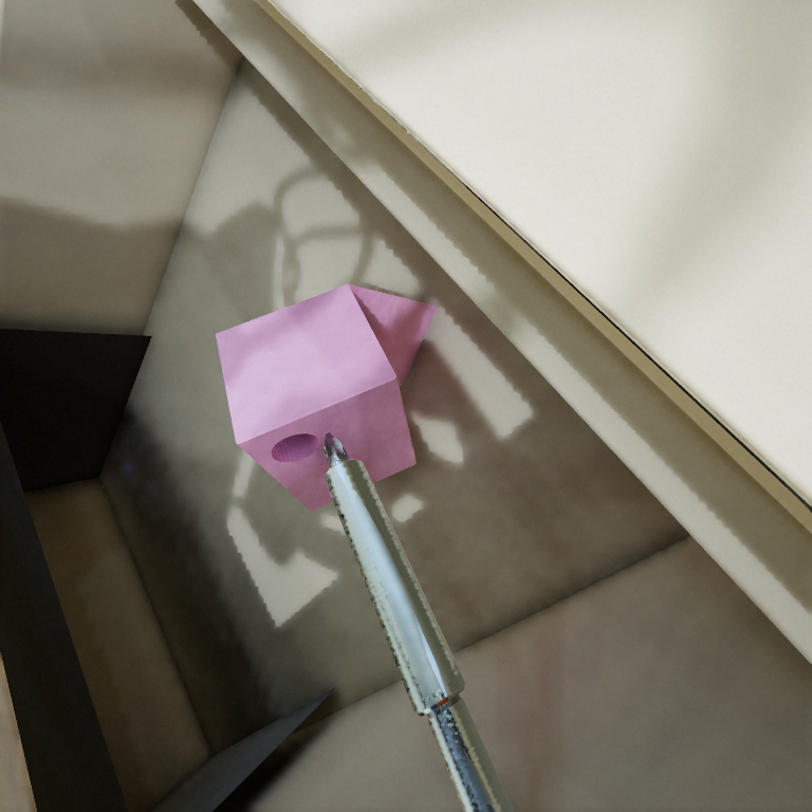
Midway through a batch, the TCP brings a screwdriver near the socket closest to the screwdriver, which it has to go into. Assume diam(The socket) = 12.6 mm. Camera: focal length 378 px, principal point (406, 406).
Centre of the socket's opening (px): (296, 448)
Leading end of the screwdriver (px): (328, 433)
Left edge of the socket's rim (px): (271, 456)
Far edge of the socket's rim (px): (300, 459)
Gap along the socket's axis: 3.9 mm
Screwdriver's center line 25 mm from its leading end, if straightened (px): (361, 527)
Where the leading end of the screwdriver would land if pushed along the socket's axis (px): (323, 421)
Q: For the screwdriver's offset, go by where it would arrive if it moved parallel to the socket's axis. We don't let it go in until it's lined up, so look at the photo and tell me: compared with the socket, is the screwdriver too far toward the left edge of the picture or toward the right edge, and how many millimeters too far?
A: Toward the right edge, 8.6 mm
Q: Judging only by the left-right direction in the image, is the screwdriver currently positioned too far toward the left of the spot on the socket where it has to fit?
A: No
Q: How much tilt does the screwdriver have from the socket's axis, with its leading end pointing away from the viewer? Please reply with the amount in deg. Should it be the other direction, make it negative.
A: 1
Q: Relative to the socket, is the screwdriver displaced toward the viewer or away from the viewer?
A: Toward the viewer
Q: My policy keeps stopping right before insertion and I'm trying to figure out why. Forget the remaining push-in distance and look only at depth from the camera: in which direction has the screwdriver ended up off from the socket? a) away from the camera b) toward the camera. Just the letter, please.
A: b
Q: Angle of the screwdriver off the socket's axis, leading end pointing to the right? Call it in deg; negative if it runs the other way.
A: -3
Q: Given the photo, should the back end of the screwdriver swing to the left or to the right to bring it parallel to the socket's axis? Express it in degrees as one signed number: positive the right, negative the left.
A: -3
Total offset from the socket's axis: 11.7 mm
